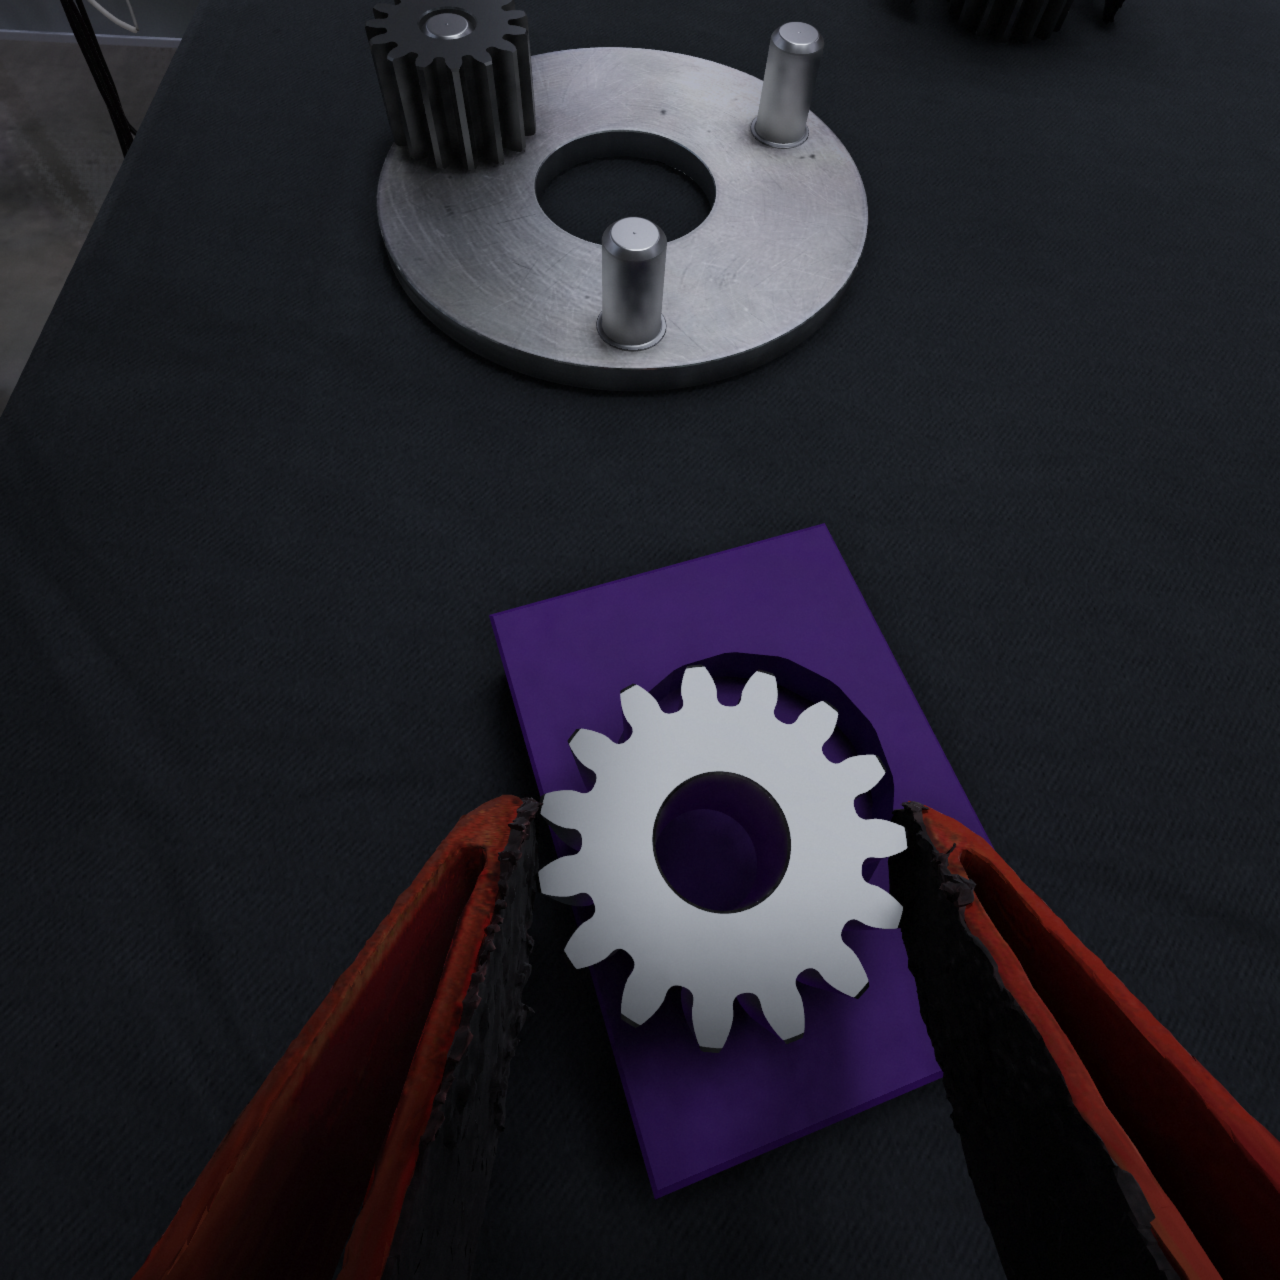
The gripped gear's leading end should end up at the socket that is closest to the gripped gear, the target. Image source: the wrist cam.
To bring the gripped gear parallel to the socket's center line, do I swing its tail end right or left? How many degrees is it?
right, 2.6°

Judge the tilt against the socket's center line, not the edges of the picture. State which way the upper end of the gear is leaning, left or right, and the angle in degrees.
Left, 2.6 degrees

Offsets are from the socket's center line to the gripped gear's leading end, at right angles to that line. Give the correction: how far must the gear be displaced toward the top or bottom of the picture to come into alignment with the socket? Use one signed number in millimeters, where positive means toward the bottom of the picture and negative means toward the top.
-13.8 mm

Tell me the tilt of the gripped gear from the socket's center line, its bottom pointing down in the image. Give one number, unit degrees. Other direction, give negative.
-3.5

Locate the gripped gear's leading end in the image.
(704, 862)

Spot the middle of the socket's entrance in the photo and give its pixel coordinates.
(753, 781)

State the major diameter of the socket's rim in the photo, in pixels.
292 px

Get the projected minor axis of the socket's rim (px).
268 px

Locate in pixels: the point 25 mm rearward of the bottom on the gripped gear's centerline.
(721, 840)

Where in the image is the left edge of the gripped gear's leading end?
(557, 861)

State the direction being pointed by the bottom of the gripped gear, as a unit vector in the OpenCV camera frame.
[0.01, 0.37, 0.93]

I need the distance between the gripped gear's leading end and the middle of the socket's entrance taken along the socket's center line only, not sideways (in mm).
7.6 mm

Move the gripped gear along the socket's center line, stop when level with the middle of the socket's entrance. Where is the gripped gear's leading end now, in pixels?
(698, 869)

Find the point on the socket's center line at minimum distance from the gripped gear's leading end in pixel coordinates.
(762, 768)
